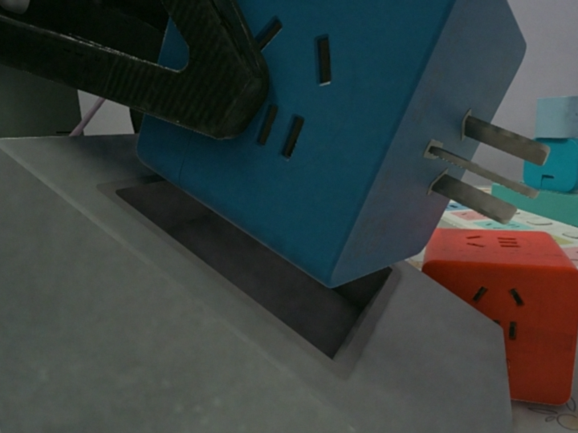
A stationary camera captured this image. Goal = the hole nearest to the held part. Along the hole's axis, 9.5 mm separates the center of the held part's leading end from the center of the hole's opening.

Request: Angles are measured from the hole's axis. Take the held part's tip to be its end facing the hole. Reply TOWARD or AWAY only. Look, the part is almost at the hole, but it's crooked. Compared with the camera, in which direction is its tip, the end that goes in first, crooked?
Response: TOWARD
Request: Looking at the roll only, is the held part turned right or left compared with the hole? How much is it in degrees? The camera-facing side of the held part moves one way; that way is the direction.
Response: Left, 13 degrees
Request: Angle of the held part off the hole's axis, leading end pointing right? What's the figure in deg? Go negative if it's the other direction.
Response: +8
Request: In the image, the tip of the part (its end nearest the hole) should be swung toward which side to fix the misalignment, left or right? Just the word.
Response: left
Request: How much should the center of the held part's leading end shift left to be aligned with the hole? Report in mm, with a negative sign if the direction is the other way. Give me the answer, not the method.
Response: -1
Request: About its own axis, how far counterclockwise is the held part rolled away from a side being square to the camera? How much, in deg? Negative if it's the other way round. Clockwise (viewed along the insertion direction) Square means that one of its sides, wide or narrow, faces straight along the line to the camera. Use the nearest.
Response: -30
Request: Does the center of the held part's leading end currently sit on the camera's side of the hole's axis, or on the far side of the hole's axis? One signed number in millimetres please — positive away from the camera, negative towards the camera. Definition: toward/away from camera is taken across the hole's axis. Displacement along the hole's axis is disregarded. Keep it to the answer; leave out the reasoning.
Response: -4
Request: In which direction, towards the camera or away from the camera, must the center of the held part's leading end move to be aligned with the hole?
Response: Away
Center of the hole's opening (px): (278, 237)
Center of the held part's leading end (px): (290, 212)
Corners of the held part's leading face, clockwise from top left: (134, 163), (271, 170), (421, 254), (325, 293)
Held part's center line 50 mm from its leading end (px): (367, 18)
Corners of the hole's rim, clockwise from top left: (111, 190), (244, 165), (393, 269), (337, 364)
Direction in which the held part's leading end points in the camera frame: [-0.36, 0.88, 0.32]
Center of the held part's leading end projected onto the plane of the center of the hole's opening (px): (273, 241)
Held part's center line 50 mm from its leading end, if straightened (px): (396, 30)
